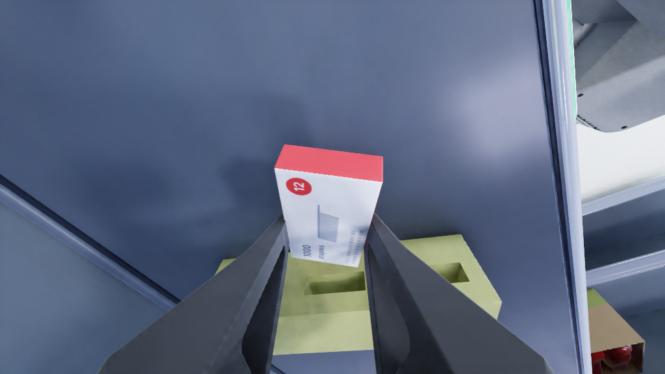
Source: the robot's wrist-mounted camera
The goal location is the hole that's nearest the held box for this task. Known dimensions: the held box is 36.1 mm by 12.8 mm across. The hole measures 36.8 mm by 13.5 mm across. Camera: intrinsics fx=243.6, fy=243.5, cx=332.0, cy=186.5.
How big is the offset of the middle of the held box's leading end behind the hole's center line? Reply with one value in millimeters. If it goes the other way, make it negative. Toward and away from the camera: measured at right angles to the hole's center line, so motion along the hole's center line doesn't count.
-0.2
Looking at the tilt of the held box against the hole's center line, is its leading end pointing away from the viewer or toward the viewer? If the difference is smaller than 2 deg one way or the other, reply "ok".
Away
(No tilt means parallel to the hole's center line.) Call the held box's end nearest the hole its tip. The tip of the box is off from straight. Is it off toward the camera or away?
away
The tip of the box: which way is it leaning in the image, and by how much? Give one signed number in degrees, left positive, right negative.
8°
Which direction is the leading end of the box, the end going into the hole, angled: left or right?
left
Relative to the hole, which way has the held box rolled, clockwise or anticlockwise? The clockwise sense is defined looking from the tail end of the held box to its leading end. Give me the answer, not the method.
Clockwise
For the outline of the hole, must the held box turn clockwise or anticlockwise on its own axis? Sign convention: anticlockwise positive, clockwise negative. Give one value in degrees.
7
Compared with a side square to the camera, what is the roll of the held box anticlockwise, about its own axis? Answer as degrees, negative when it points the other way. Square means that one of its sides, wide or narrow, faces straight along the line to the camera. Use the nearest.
-7
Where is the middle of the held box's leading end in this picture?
[326, 251]
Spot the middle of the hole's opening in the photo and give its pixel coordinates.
[334, 283]
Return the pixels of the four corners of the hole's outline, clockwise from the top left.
[306, 276], [364, 271], [365, 290], [303, 295]
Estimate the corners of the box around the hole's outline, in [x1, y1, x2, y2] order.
[303, 271, 365, 295]
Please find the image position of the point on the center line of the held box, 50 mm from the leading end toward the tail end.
[328, 193]
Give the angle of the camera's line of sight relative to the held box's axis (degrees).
26 deg
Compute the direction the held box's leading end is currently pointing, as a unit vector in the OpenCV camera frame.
[-0.04, 0.66, 0.75]
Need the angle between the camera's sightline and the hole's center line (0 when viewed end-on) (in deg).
39 deg
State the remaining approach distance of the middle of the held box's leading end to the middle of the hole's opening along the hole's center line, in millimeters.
27.2 mm
